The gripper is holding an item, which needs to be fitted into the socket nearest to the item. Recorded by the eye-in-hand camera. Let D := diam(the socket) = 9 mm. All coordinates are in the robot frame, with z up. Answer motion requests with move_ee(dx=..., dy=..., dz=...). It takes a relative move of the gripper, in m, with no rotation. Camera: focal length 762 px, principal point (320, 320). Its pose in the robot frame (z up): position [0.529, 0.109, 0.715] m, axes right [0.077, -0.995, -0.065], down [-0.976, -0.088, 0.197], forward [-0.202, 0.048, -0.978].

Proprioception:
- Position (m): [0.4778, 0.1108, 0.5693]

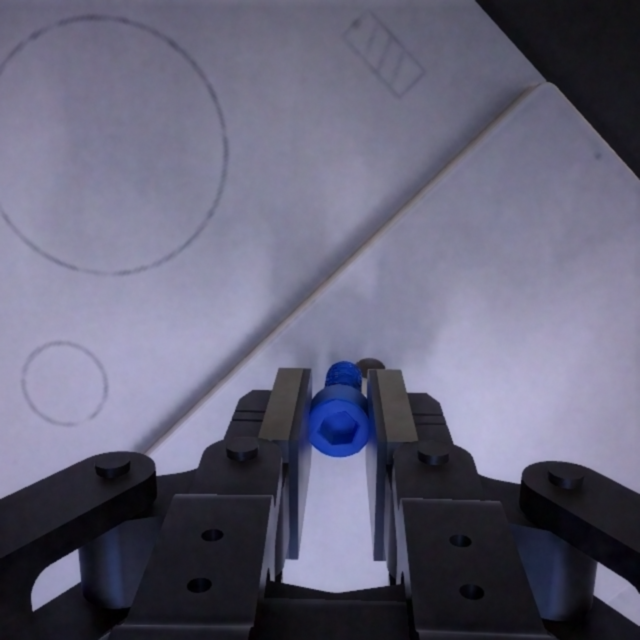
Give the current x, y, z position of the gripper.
[0.4778, 0.1108, 0.5693]
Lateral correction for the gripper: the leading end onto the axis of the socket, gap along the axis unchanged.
move_ee(dx=-0.0006, dy=-0.0059, dz=0.0000)
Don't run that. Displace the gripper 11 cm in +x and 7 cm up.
move_ee(dx=0.1100, dy=0.0000, dz=0.0700)
